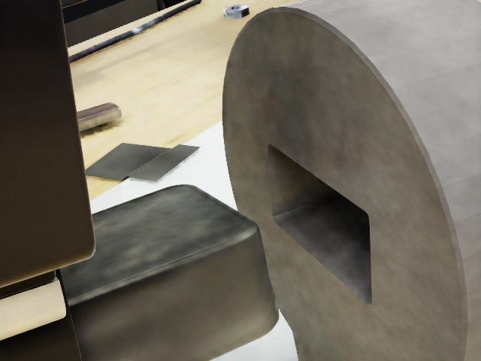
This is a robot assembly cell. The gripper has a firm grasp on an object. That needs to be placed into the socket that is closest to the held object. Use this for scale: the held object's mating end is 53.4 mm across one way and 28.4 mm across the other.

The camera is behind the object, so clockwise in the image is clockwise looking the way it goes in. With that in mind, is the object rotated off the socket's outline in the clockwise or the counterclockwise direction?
It's rotated off in the counterclockwise direction.
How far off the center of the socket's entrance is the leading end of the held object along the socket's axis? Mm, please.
26.8 mm
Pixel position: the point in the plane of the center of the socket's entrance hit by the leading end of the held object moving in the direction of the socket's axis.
(316, 215)
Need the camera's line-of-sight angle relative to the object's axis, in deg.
70°
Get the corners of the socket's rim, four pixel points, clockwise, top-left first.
(266, 141), (371, 215), (371, 308), (272, 220)
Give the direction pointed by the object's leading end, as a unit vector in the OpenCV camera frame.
[0.87, -0.32, 0.38]
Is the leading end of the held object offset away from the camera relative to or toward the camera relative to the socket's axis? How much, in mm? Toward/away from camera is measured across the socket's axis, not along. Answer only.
toward, 1.5 mm
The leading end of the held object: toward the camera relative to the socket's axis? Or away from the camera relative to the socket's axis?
toward
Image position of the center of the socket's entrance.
(315, 218)
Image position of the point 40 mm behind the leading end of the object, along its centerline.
(103, 298)
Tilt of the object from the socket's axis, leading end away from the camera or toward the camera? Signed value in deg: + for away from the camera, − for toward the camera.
1
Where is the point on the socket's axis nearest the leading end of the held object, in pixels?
(236, 248)
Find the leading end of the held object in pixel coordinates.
(236, 245)
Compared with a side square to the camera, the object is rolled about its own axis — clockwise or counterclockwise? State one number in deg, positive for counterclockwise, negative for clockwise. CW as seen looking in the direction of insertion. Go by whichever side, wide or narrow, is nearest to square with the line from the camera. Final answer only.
-27
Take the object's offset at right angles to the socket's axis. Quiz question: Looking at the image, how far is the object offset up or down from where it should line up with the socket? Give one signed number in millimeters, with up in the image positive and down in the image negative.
+0.9 mm
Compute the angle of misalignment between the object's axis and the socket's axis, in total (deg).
1°
